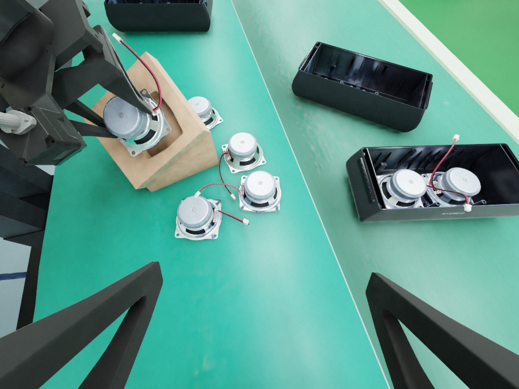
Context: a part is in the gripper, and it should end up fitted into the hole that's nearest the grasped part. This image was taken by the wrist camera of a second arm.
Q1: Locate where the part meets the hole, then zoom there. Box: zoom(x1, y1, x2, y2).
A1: zoom(70, 20, 220, 170)
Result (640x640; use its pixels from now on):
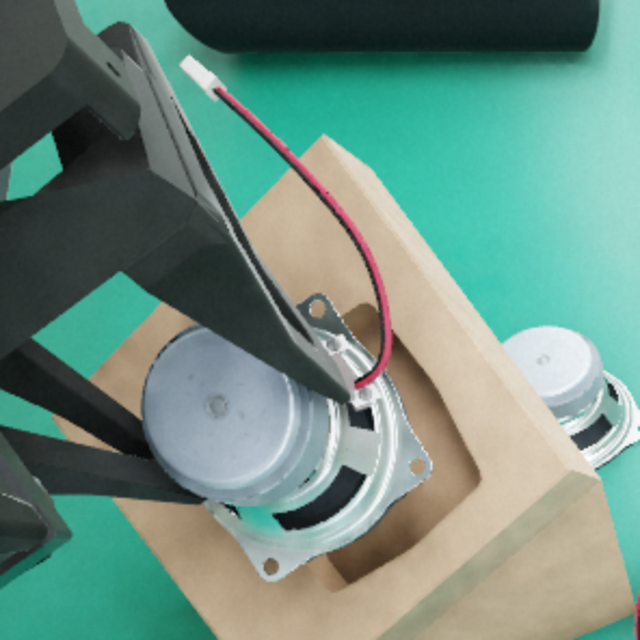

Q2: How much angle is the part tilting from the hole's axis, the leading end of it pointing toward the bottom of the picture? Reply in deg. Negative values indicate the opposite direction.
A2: 6

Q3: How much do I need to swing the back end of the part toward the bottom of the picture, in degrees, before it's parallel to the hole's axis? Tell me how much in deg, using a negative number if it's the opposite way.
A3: 6

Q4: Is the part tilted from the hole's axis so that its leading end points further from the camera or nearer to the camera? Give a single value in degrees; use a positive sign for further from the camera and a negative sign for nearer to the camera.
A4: 4

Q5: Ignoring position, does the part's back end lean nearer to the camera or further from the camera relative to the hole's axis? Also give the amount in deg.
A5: Nearer, 4°

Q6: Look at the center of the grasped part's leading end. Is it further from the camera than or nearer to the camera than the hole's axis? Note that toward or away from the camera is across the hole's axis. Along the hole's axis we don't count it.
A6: Further
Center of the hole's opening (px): (349, 451)
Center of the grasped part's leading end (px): (300, 442)
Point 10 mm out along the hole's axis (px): (328, 446)
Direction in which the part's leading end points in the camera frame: [0.07, -0.06, 1.00]
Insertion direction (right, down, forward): [0.16, -0.14, 0.98]
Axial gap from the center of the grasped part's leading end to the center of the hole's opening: 17 mm
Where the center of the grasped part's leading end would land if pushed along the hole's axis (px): (338, 451)
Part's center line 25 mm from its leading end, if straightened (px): (237, 426)
